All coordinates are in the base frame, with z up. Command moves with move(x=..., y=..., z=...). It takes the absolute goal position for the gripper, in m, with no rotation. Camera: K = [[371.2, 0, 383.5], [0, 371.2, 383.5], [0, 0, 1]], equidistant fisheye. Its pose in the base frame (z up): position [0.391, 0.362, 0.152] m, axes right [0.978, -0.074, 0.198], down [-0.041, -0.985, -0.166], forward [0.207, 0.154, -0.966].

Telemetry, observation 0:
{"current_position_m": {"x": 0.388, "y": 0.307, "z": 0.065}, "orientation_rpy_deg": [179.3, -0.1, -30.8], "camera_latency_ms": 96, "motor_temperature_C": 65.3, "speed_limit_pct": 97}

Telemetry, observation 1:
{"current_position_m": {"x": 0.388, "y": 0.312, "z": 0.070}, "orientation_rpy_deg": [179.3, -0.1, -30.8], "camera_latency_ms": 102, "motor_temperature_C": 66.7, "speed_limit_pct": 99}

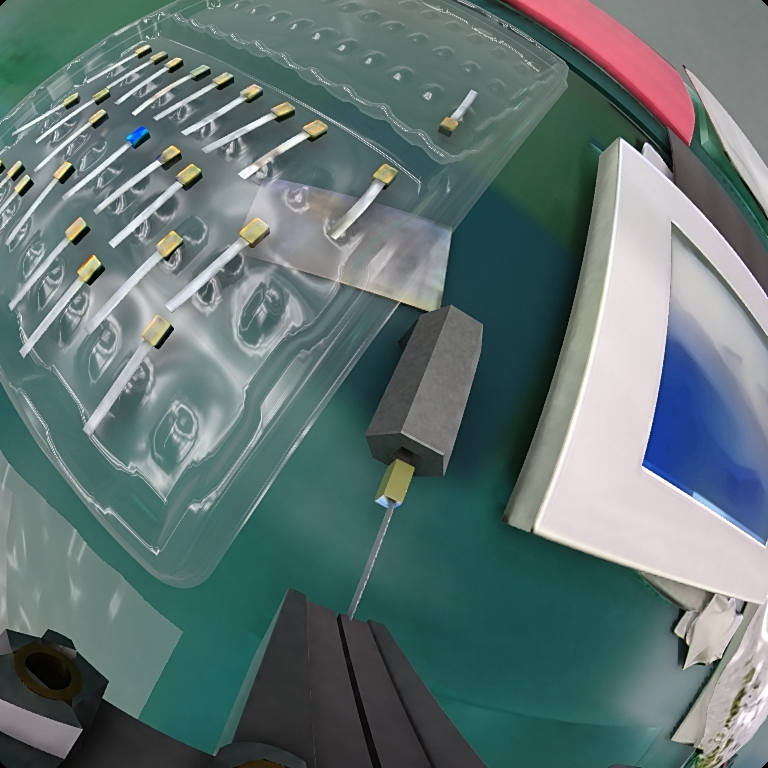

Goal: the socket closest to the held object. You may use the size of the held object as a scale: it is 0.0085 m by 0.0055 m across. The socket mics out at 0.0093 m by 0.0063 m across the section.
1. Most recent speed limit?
99%
